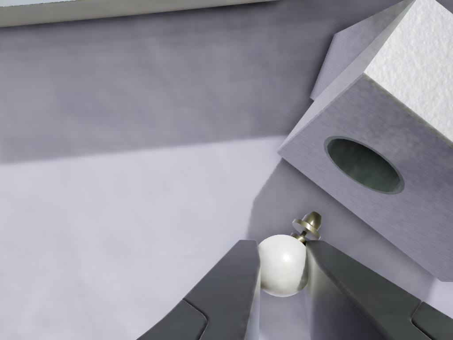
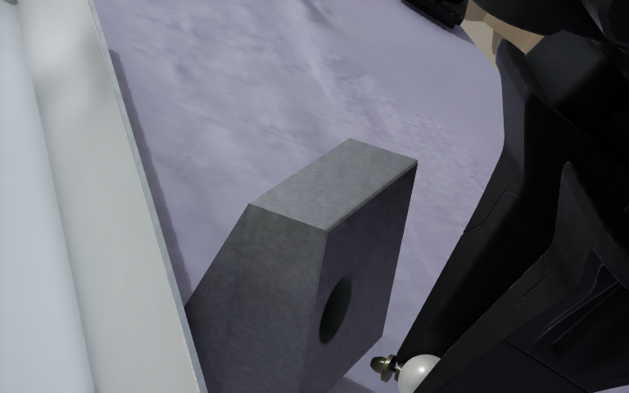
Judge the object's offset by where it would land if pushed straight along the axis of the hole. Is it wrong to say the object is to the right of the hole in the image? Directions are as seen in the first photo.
Yes

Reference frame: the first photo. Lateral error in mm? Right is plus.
-2.0 mm

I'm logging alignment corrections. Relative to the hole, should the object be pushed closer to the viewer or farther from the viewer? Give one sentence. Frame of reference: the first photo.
It should be pushed closer to the viewer.
